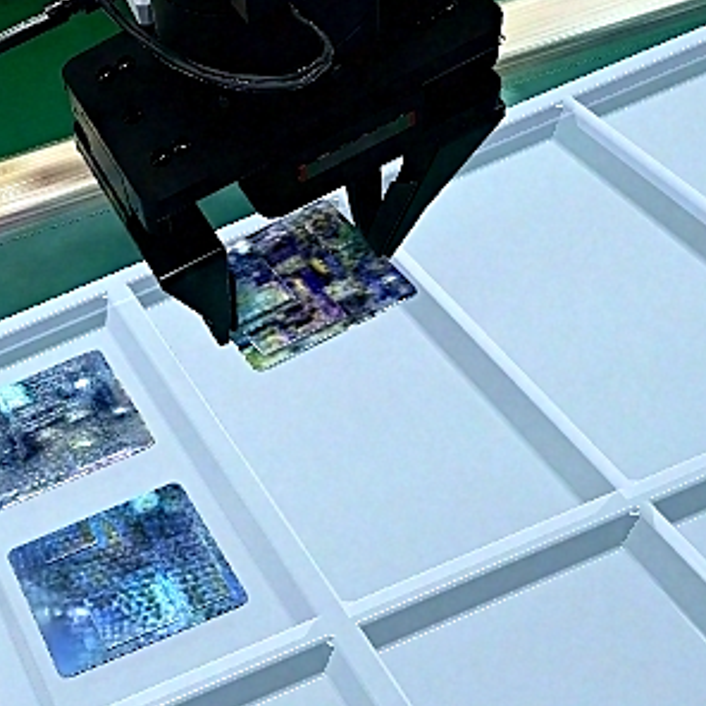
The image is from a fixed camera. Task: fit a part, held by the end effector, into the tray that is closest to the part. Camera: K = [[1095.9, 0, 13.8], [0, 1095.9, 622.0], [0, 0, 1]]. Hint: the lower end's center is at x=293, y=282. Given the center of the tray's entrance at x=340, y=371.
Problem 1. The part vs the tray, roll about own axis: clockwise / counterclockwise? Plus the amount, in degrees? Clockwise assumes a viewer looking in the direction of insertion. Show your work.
Across its lower end, its midline runs from x=216, y=320 to x=370, y=243
Matched to the tray, that would run from x=217, y=321 to x=370, y=243
So it's rolled about 1° clockwise
Answer: 1 degree clockwise
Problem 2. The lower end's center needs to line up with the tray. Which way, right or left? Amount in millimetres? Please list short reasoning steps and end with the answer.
Lower end at x=293, y=282, tray at x=340, y=371
Gap along the axis ≈ 20.7 mm
Pushed straight in, it lands at x=294, y=328
Its miss has a component of 46.9 px left
Scale that way ≈ 2.94 px/mm
Offset = 46.9 / 2.94 = 16.0 mm
Answer: 16.0 mm right
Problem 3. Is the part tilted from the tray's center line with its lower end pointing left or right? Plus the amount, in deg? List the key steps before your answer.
Lower end at x=293, y=282
10 mm back along its center line: x=289, y=259
If it were straight, that would be at x=292, y=258
The difference has a component of 3.7 px left
At about 3.06 px/mm, that's 3.7 / 3.06 = 1.2 mm
Its back end leans asin(1.2 / 10) = 7° that way, so its lower end points right
Answer: 7 degrees right
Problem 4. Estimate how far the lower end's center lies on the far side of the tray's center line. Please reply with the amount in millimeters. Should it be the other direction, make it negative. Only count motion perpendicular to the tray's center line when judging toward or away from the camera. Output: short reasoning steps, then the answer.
Lower end at x=293, y=282, tray at x=340, y=371
Gap along the axis ≈ 20.7 mm
Pushed straight in, it lands at x=294, y=328
Its miss has a component of 46.5 px to the far side
Scale that way ≈ 2.01 px/mm
Offset = 46.5 / 2.01 = 23.1 mm
Answer: 23.1
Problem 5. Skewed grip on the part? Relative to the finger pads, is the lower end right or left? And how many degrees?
Can't tell exactly from this view: somewhere between 23 degrees left and 48 degrees right. A closer look or another angle would help.
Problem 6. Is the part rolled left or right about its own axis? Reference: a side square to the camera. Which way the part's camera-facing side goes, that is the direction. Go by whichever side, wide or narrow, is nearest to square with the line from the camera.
right
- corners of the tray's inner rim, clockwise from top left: x=124, y=282, x=338, y=193, x=622, y=488, x=343, y=606
